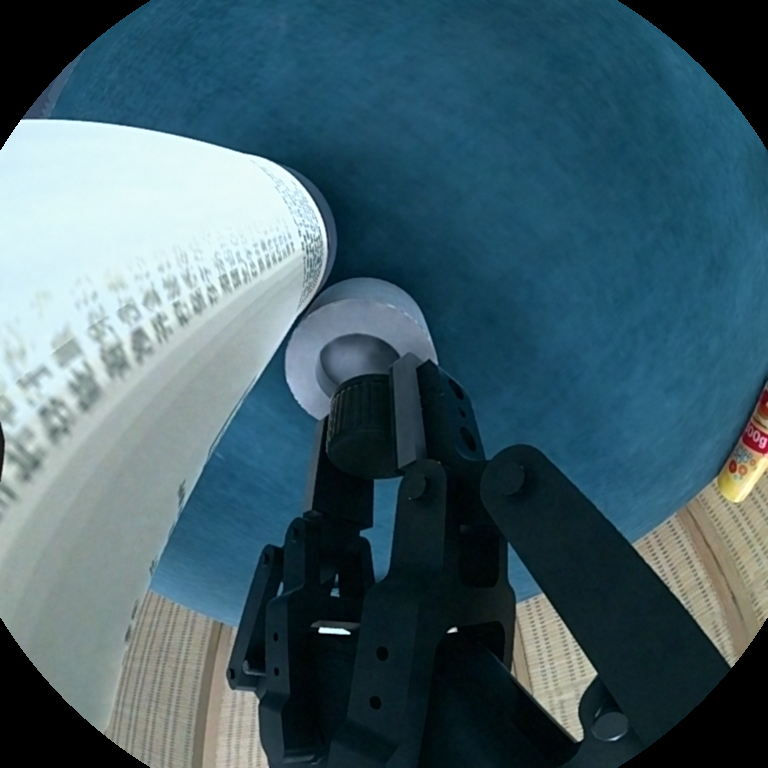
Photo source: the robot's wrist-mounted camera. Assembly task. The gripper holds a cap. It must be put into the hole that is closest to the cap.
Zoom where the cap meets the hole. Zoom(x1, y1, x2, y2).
zoom(290, 270, 540, 520)
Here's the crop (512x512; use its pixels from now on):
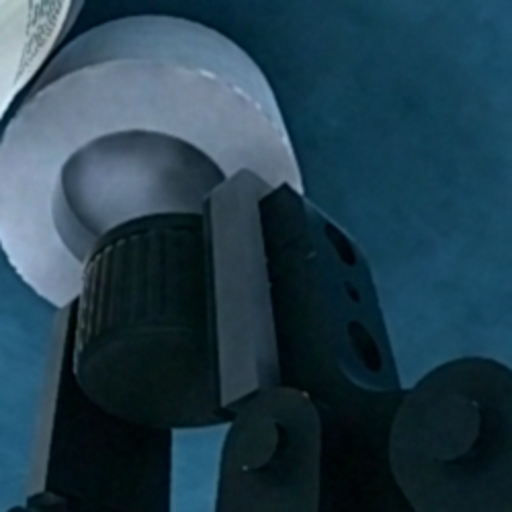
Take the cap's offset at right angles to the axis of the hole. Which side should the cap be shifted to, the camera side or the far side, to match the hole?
The camera side, 4.2 mm.
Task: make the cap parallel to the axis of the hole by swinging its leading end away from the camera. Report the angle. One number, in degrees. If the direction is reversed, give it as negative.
12
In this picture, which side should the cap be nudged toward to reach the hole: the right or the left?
It should be nudged toward the left.
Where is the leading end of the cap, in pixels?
(179, 280)
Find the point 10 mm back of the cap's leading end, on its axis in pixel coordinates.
(179, 330)
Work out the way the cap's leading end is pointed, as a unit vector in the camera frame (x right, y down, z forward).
[-0.02, -0.70, 0.71]
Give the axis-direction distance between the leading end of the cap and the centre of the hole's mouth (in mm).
12.6
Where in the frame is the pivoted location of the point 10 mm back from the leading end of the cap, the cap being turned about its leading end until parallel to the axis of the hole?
(178, 320)
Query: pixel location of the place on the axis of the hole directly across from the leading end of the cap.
(138, 255)
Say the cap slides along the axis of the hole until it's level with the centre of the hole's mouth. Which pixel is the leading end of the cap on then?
(179, 237)
